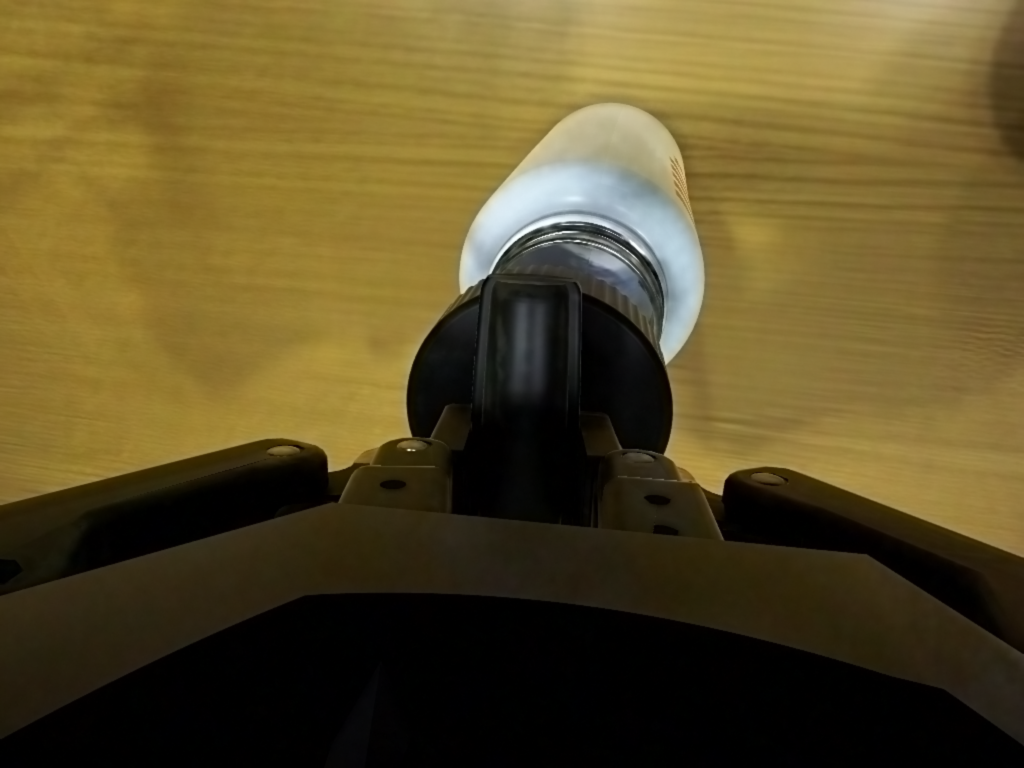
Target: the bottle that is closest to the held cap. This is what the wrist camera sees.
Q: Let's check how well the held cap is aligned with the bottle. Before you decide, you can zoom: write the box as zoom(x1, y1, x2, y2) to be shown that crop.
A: zoom(300, 150, 750, 600)
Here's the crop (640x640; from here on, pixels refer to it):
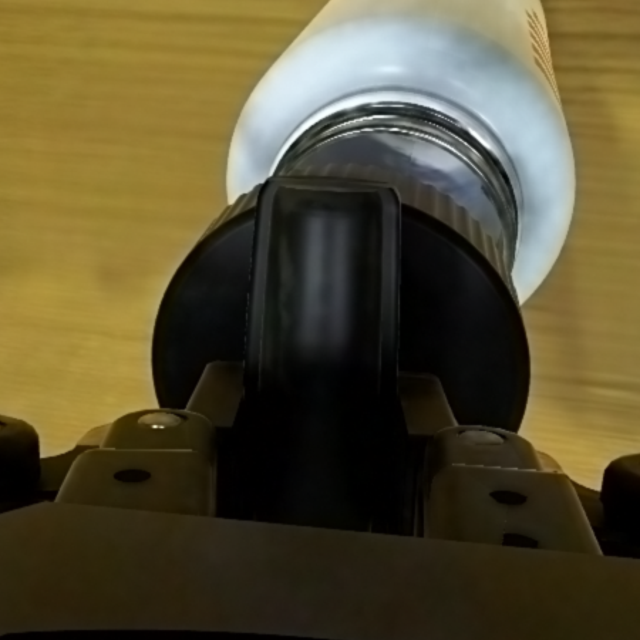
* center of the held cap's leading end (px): (346, 330)
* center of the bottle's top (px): (381, 250)
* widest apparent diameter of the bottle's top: 256 px
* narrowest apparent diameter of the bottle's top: 235 px
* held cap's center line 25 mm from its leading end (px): (335, 384)
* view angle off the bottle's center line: 23 deg
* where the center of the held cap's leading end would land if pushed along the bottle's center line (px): (368, 260)
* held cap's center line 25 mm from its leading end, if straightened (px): (326, 394)
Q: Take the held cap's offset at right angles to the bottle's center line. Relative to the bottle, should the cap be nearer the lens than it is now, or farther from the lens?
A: Nearer
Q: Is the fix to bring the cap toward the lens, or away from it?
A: Toward the lens, 3.2 mm.
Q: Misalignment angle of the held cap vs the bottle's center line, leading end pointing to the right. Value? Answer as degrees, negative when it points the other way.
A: -2
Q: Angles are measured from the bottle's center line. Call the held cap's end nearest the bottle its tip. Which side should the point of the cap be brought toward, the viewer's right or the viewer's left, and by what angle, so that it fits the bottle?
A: The viewer's right, 2°
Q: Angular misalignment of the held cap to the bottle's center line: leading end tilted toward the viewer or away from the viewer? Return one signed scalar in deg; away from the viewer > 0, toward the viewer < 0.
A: 5
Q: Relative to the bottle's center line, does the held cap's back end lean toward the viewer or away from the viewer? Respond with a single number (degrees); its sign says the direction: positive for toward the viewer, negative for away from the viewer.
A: 5
